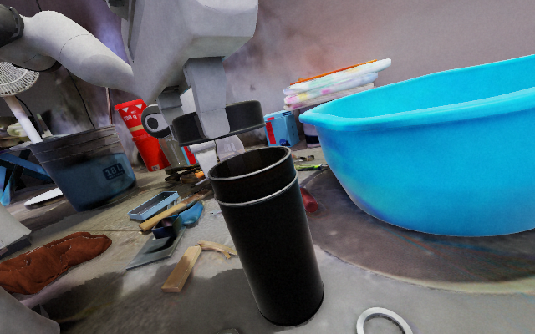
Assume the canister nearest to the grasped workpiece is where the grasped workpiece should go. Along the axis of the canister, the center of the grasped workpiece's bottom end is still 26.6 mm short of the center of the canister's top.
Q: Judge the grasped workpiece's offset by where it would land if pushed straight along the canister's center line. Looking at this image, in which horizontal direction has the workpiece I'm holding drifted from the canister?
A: To the left.
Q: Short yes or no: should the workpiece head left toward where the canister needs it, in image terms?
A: No
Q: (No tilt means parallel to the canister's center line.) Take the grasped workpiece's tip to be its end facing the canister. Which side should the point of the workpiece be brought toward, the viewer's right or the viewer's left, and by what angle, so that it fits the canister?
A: The viewer's right, 3°
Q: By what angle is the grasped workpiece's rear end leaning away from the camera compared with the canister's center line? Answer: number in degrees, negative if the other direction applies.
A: 5
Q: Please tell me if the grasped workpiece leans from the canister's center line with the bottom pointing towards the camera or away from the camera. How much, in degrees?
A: Towards, 5 deg
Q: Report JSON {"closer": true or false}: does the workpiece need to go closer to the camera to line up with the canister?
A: {"closer": true}
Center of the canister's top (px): (248, 159)
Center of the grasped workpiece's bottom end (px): (223, 135)
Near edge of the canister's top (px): (255, 172)
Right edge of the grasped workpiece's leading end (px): (265, 125)
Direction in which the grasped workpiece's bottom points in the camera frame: [0.22, 0.95, 0.23]
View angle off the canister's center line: 75 deg
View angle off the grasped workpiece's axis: 87 deg
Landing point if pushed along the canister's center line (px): (232, 161)
